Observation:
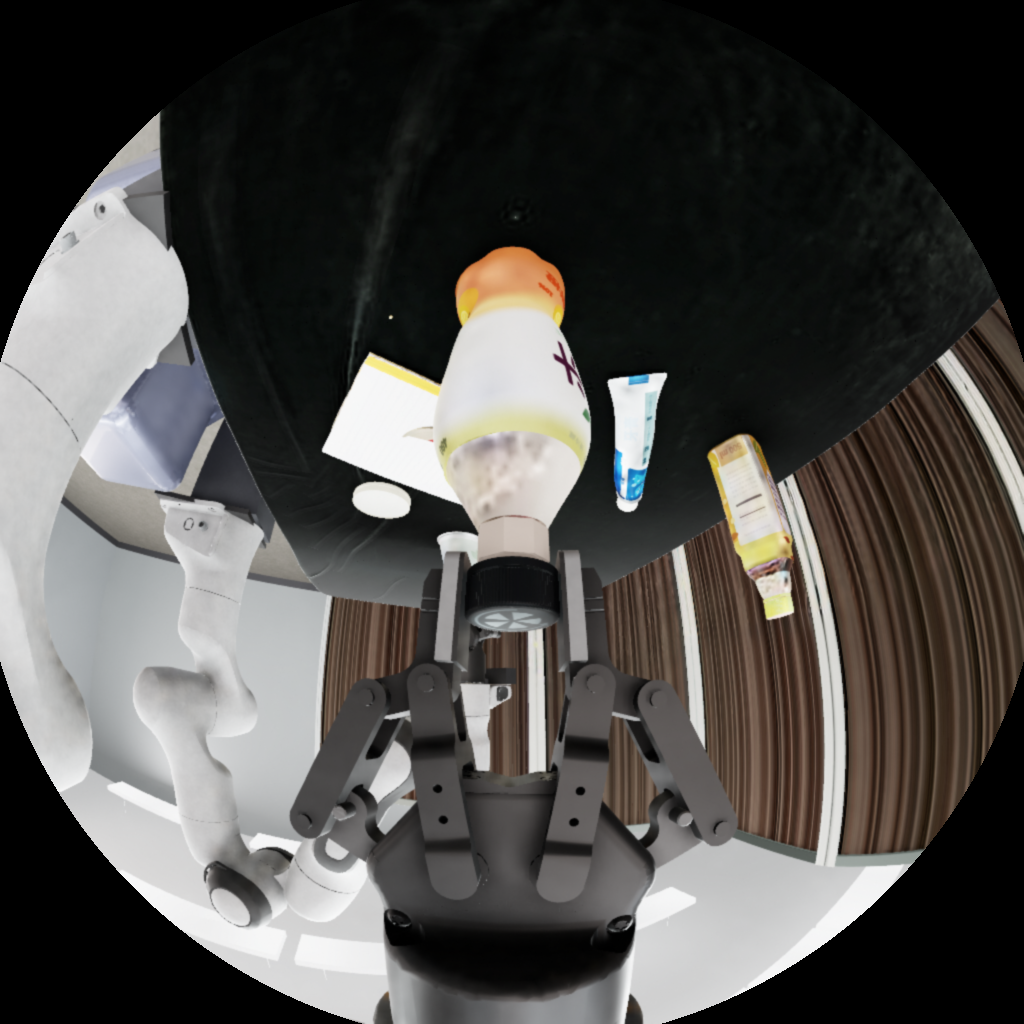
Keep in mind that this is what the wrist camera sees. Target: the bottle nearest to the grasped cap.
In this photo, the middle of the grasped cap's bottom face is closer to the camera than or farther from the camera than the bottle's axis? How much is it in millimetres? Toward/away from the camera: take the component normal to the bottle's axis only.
0.2 mm farther
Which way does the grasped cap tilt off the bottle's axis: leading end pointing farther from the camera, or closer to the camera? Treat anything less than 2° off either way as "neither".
farther
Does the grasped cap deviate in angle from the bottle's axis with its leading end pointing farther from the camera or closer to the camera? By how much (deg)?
6° farther
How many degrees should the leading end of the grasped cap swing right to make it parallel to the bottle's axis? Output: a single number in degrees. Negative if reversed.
0
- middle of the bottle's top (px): (512,564)
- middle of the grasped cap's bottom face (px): (512,576)
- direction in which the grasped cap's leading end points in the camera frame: [0.00, -0.83, 0.55]
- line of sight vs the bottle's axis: 71°
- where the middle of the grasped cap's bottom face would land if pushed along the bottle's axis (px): (512,564)
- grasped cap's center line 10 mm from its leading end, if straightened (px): (512,604)
